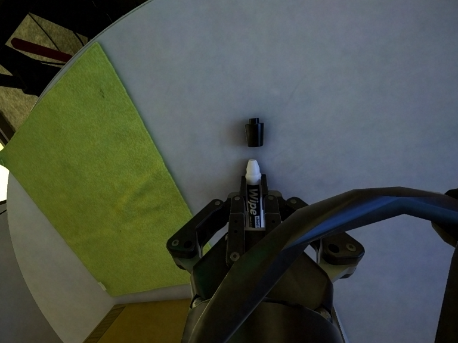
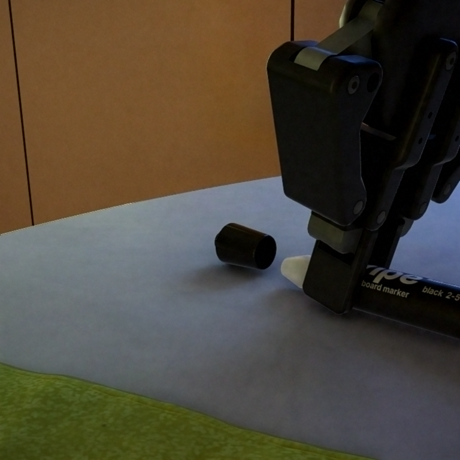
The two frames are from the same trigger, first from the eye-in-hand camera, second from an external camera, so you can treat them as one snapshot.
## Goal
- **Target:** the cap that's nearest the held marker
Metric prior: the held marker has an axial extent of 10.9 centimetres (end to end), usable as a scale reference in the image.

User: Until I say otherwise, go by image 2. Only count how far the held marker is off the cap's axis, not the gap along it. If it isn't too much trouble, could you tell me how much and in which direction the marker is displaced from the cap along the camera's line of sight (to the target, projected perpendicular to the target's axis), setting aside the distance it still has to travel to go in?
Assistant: 3 mm toward the camera

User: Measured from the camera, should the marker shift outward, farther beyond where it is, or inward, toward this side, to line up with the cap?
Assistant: Outward

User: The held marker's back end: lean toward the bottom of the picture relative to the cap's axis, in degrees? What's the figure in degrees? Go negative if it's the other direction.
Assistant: -1

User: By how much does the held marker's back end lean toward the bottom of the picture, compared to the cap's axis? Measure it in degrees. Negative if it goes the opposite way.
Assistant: -1

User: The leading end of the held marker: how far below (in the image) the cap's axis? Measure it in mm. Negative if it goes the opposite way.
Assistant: 3
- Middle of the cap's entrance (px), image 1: (255, 145)
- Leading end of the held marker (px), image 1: (252, 159)
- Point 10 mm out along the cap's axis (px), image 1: (255, 155)
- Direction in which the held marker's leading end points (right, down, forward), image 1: [-0.09, -0.95, -0.29]
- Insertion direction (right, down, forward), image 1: [-0.10, -0.95, -0.31]
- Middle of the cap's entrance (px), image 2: (265, 252)
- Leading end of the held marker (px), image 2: (286, 266)
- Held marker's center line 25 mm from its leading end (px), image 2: (334, 279)
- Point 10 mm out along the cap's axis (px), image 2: (282, 257)
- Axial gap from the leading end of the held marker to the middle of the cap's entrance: 16 mm
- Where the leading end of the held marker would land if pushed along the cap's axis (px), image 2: (259, 258)
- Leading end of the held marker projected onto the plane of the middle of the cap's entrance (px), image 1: (251, 145)
